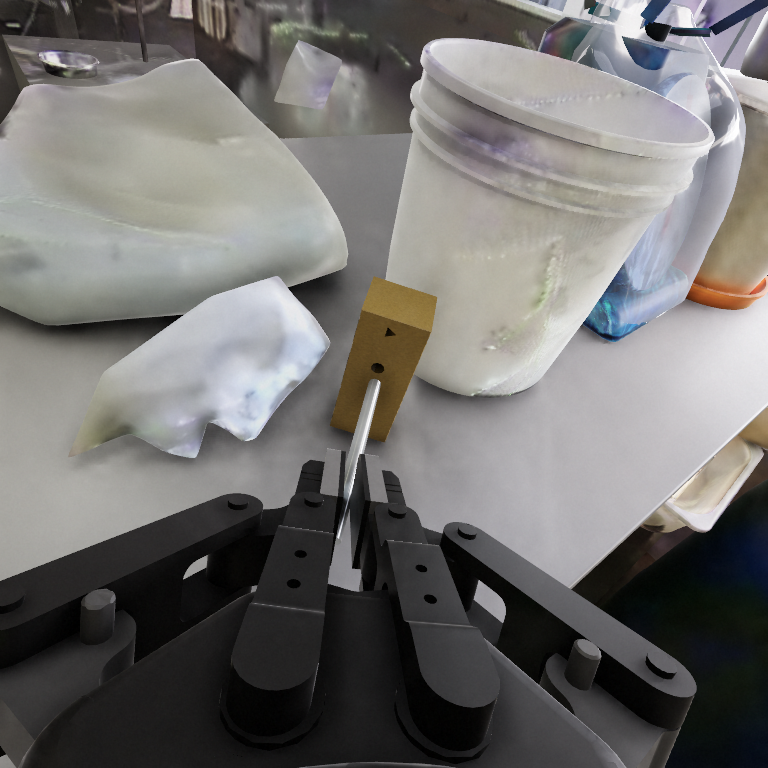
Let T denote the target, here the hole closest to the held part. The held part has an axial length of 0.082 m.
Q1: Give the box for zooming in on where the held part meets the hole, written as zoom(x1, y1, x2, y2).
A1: zoom(320, 340, 420, 440)
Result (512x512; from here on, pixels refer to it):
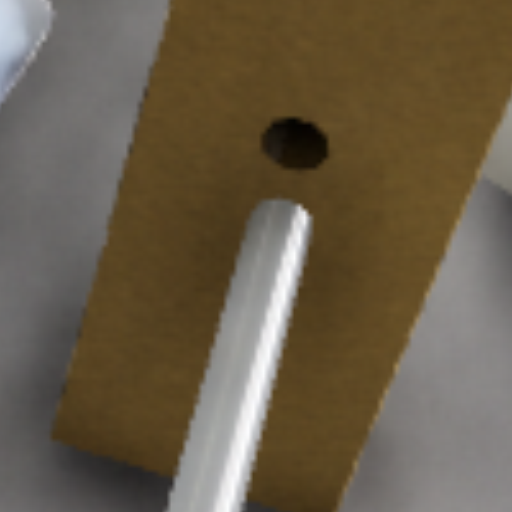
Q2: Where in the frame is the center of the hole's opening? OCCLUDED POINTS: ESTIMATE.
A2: [295, 144]
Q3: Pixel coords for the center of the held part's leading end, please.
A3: [281, 222]
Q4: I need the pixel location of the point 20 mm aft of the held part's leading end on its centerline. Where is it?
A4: [240, 375]
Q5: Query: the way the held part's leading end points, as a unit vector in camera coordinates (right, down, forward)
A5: [0.16, -0.65, 0.74]
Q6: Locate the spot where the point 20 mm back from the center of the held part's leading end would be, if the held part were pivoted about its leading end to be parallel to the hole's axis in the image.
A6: [237, 379]
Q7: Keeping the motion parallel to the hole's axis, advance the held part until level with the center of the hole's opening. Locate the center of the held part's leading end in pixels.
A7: [292, 181]
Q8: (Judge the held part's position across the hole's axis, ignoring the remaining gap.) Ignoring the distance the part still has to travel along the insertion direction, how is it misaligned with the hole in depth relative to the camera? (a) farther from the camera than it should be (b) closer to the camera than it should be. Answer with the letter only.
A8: a
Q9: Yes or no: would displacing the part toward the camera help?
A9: Yes
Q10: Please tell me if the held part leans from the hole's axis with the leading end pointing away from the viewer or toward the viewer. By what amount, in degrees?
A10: 2° away
